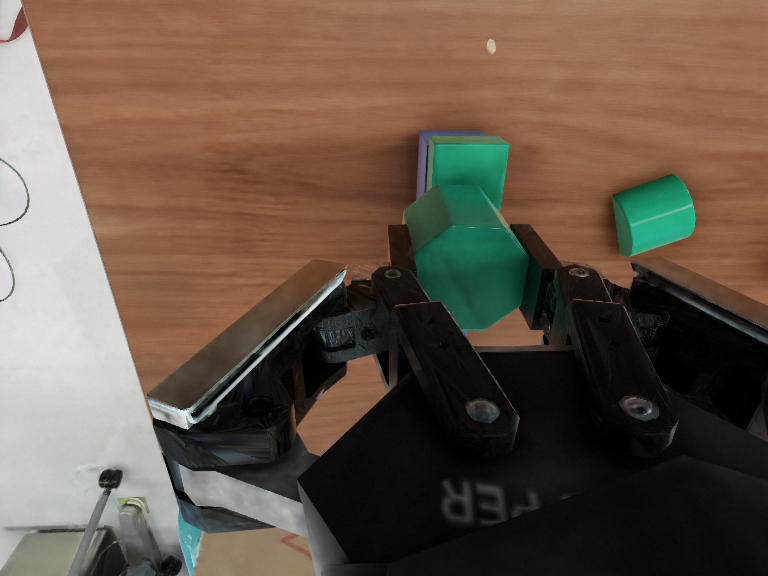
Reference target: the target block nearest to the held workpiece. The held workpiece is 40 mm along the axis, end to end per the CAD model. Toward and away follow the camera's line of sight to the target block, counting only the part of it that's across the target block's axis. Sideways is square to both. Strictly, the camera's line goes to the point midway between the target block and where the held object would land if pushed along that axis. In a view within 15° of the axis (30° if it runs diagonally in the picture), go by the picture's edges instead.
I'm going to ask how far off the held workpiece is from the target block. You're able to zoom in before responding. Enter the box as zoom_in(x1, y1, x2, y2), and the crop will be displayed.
zoom_in(310, 40, 600, 330)
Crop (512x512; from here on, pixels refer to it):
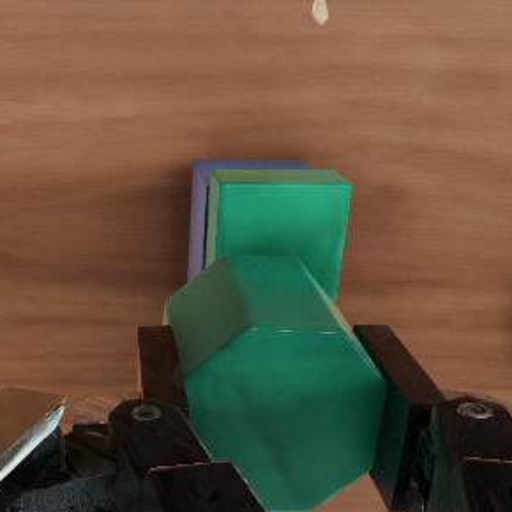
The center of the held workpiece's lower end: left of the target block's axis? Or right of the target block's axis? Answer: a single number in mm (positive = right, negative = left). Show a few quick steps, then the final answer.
Leading end at (247, 338), target block at (272, 319)
Gap along the axis ≈ 5.4 mm
Pushed straight on, it lands at (243, 329)
Its miss has a component of 30.5 px left
Scale that way ≈ 4.5 px/mm
Offset = 30.5 / 4.5 = 6.8 mm
=> -6.8
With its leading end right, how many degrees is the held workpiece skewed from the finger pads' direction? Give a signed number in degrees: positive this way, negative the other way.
0
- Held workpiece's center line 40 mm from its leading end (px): (280, 426)
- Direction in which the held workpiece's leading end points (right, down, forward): [-0.02, -0.50, 0.87]
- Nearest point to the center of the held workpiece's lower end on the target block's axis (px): (277, 328)
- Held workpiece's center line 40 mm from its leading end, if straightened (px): (282, 425)
